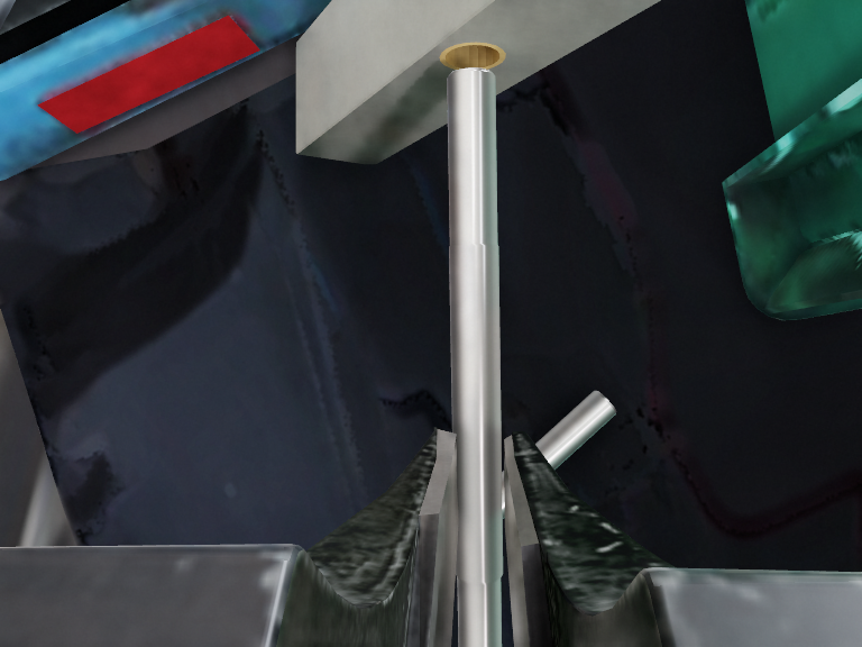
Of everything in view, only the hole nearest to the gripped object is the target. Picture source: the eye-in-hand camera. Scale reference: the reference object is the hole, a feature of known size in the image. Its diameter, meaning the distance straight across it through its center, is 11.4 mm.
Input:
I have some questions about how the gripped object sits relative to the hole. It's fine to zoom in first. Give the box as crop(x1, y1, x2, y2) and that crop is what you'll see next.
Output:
crop(340, 0, 670, 330)
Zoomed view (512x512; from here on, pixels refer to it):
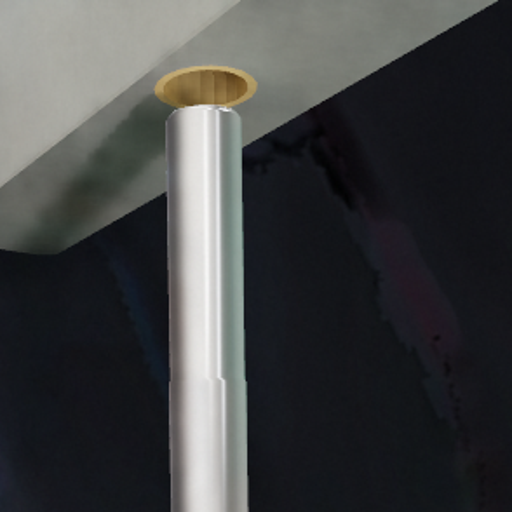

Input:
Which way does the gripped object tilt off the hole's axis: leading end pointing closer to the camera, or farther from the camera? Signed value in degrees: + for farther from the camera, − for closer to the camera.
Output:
-7

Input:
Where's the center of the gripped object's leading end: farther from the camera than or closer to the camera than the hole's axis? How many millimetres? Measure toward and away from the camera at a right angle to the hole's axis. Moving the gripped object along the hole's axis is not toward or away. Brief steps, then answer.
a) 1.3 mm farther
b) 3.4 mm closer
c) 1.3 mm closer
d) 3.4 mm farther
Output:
Leading end at (203, 114), hole at (205, 89)
Gap along the axis ≈ 4.9 mm
Pushed straight in, it lands at (202, 77)
Its miss has a component of 11.3 px closer to the camera
Scale that way ≈ 3.3 px/mm
Offset = 11.3 / 3.3 = 3.4 mm
Answer: b
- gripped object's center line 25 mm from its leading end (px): (206, 305)
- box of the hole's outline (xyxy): [163, 70, 247, 106]
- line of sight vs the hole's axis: 66°
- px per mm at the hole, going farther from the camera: 3.2
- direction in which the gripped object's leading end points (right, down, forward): [-0.02, -1.00, -0.06]
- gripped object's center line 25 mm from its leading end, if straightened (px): (205, 301)
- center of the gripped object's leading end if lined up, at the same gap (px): (206, 124)
